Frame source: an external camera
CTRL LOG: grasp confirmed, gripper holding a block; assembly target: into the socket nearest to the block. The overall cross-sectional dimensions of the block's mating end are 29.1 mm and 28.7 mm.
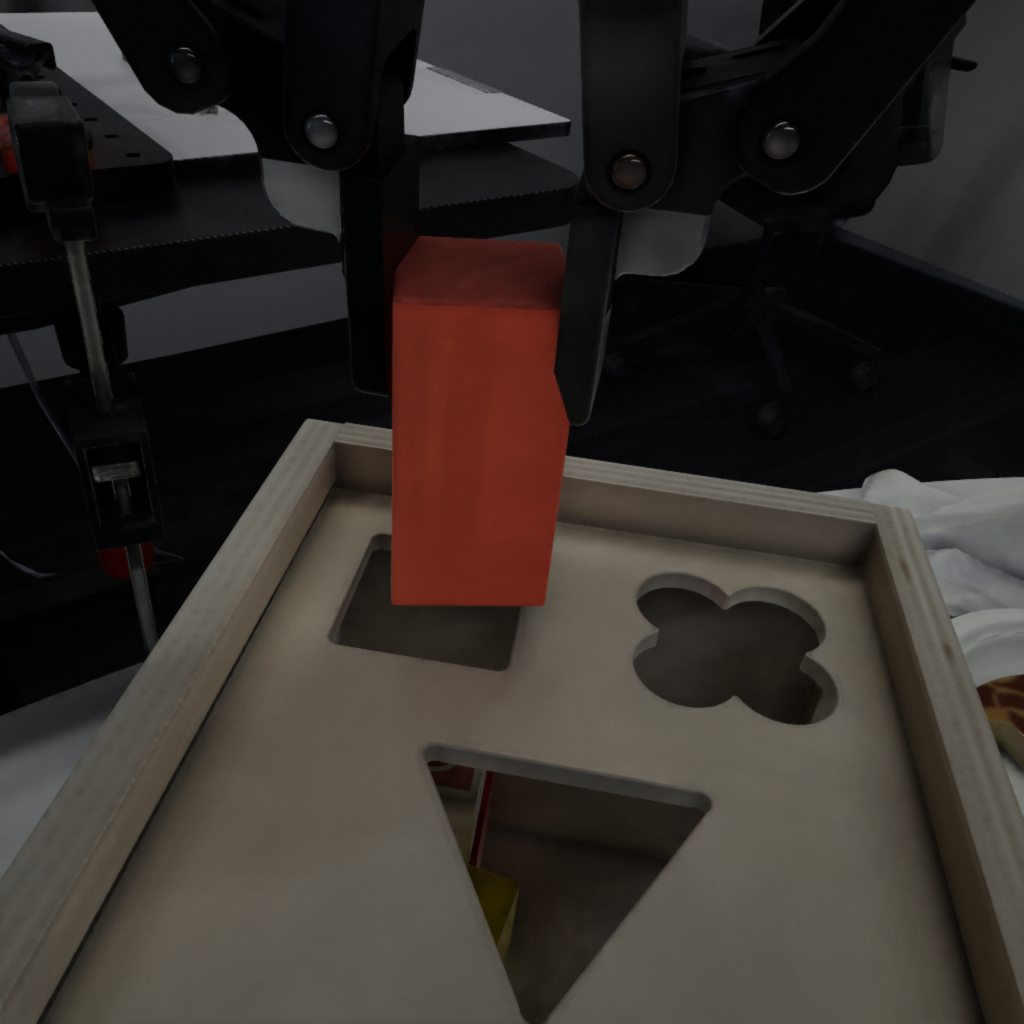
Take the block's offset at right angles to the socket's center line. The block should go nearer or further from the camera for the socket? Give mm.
Nearer, 1.7 mm.

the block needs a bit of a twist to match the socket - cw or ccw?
cw

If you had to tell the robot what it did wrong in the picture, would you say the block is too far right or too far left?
I'd say it's too far right.

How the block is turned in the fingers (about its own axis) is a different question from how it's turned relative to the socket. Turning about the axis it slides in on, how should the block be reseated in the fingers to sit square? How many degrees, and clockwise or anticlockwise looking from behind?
15 degrees clockwise

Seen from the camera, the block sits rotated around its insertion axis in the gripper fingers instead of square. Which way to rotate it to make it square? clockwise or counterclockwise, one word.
clockwise

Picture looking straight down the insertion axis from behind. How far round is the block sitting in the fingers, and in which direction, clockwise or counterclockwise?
15° counterclockwise
